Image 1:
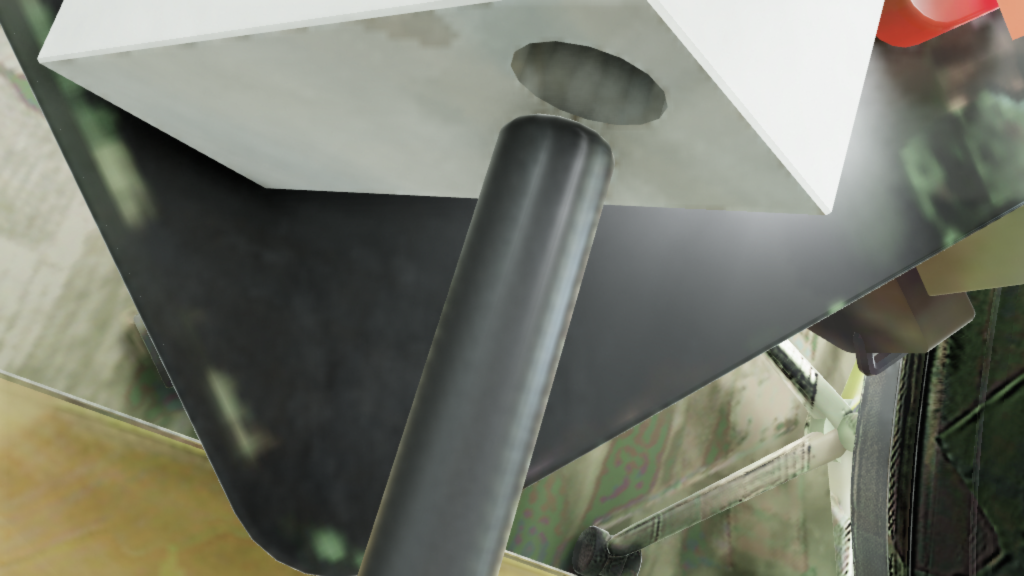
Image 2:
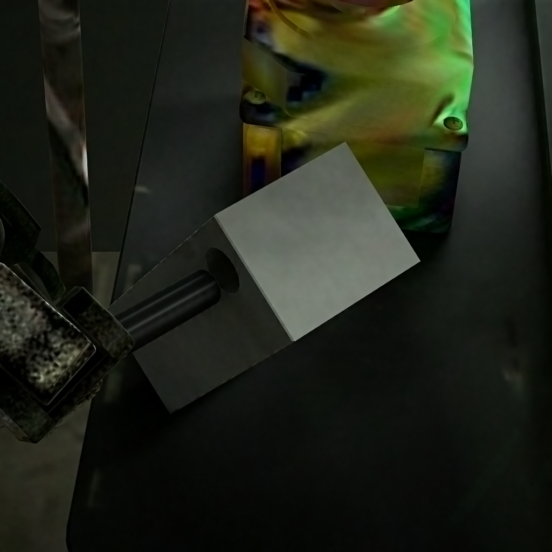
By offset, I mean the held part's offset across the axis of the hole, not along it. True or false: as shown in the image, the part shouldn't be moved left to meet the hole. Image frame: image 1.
True

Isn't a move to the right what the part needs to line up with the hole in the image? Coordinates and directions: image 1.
Yes

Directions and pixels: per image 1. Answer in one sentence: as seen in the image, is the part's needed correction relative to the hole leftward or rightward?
Its needed correction is rightward.

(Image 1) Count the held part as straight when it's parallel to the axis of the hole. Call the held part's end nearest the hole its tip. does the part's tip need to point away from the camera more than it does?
no

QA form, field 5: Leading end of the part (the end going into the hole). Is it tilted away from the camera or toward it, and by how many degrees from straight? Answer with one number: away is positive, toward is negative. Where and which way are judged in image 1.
1.8°

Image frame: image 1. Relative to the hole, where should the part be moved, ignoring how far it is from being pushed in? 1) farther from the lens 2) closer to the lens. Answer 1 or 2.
2

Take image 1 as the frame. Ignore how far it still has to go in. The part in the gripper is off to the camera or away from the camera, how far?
Away from the camera, 2.8 mm.

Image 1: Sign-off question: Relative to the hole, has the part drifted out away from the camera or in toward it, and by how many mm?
Out away from the camera, 2.8 mm
